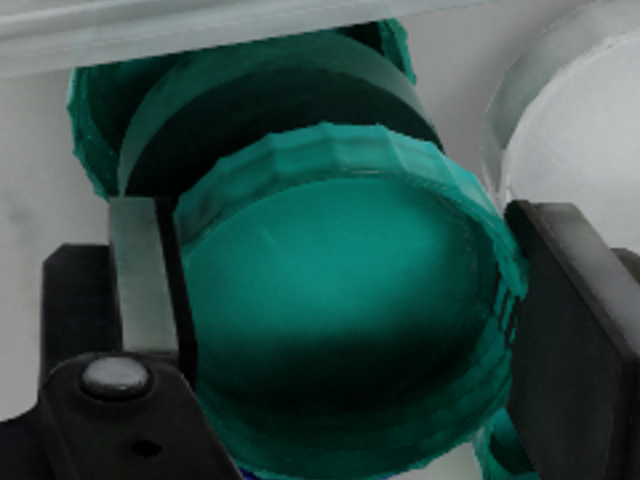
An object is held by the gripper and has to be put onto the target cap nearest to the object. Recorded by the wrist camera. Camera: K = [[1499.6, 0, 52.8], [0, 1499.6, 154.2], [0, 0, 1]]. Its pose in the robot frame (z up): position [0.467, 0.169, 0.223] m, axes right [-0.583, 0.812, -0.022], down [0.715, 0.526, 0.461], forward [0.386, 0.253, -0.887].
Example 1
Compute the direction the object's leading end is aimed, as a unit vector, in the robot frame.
[0.00, -0.01, -1.00]

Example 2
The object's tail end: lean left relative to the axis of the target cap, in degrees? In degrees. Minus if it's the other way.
-1

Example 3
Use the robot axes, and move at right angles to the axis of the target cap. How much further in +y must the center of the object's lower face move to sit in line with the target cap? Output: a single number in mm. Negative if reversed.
-6.0

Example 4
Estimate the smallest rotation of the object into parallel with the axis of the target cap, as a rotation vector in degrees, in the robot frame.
[1, 0, 0]

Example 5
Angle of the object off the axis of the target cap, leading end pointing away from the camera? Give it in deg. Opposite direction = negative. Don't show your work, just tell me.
-1

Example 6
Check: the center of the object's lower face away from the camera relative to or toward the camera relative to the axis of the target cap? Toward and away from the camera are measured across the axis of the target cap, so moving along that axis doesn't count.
Away

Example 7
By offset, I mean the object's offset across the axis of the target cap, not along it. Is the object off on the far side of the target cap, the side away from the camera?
Yes

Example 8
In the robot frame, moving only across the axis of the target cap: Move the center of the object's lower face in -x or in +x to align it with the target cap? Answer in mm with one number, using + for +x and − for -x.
-1.5

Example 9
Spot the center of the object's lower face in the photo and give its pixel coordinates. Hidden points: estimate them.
(325, 275)

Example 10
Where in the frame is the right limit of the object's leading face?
(504, 233)

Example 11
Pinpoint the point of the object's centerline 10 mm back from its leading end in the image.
(339, 326)

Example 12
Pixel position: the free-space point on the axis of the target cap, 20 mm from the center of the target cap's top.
(311, 319)

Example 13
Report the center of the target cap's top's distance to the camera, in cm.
17.1 cm

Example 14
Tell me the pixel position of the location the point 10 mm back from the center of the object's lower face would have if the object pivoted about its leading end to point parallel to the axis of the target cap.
(338, 326)

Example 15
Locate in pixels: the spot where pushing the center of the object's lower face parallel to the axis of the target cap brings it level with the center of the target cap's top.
(320, 256)

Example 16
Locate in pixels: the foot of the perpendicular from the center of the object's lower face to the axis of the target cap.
(292, 239)

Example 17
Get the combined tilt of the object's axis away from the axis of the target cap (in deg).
1
